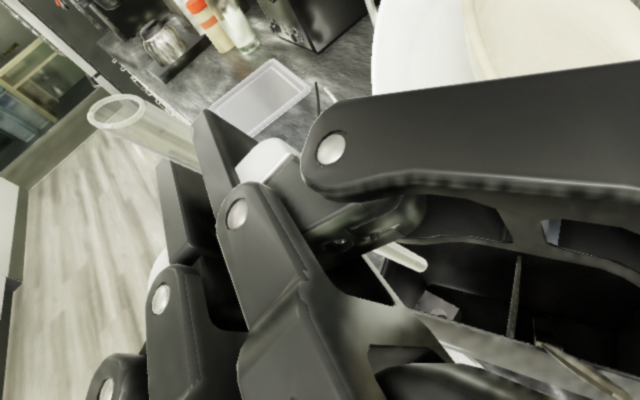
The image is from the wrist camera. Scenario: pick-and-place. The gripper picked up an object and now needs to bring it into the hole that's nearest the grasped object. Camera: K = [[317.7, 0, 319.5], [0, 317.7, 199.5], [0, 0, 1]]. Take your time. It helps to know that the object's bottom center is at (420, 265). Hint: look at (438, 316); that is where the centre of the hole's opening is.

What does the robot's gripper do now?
Swing the object's tail end 12° right and 8° to the far side, pivoting on its bottom. Move the object 6.9 mm left and 7.3 mm to the near side. Then guide it straight in.
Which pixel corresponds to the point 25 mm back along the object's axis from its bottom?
(407, 258)
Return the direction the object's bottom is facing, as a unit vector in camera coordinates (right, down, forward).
[0.57, 0.32, 0.76]
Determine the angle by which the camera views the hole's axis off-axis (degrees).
17°
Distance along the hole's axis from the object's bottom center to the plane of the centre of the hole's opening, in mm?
Hard to tell at this size: roughly 86 to 120 mm. A closer look would help.
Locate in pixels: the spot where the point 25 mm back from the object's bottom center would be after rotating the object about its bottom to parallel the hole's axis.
(412, 249)
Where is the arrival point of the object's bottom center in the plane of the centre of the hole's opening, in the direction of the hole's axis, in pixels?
(441, 305)
